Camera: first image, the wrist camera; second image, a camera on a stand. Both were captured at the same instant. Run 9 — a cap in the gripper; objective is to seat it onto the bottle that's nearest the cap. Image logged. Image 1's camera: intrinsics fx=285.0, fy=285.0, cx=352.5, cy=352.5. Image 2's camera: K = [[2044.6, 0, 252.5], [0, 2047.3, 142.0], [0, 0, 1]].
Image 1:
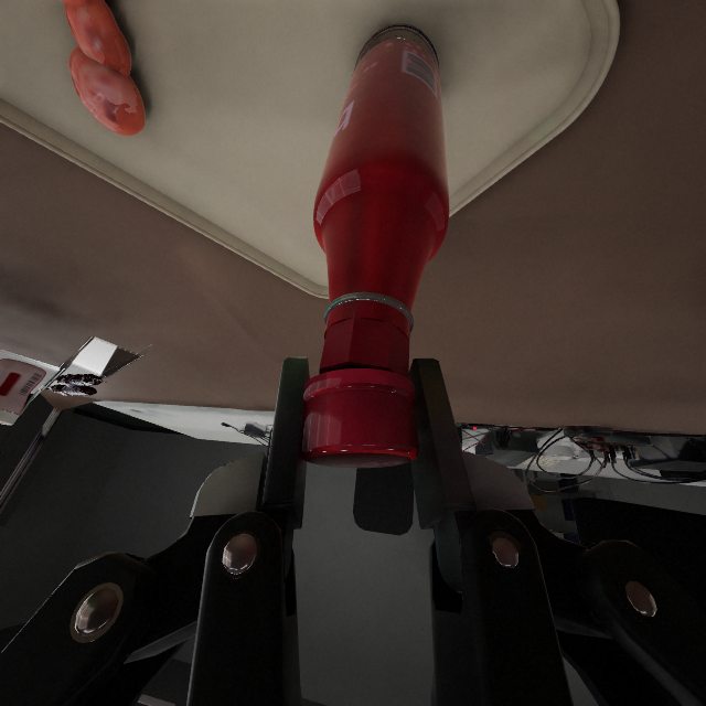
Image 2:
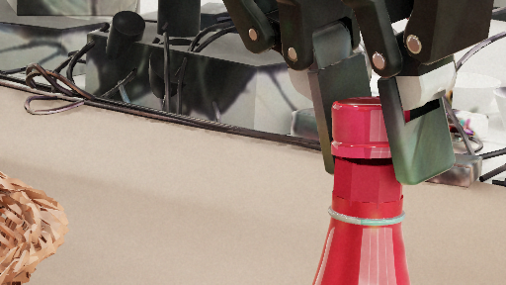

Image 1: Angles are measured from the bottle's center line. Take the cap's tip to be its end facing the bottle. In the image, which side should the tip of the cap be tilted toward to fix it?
Right

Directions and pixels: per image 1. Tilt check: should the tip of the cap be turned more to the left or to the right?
right

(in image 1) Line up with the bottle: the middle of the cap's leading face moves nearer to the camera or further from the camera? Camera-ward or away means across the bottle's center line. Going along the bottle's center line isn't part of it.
Nearer

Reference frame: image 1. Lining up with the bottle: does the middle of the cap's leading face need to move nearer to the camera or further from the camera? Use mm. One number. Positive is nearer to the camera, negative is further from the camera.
2
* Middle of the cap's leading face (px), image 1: (358, 391)
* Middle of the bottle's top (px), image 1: (361, 382)
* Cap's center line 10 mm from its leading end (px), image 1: (358, 429)
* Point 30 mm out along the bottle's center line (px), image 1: (346, 512)
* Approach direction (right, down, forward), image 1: [0.12, -0.88, 0.47]
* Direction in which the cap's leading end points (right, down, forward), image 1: [0.00, -0.88, 0.47]
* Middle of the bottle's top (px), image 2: (370, 158)
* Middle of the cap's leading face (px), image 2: (375, 152)
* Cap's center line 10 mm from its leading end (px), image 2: (374, 122)
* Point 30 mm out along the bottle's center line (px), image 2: (375, 70)
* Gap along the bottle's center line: 2 mm
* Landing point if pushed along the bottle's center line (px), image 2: (374, 158)
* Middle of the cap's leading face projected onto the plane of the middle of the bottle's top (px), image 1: (359, 384)

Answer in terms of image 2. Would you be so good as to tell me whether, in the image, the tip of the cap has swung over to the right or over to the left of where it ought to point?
It has swung 5° over to the right.

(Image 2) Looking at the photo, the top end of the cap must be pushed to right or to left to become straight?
right

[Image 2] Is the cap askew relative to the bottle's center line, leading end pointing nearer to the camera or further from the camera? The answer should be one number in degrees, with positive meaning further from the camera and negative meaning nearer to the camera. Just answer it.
-5

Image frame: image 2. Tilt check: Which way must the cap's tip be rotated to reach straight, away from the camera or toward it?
The tip must be rotated 5° away from the camera.
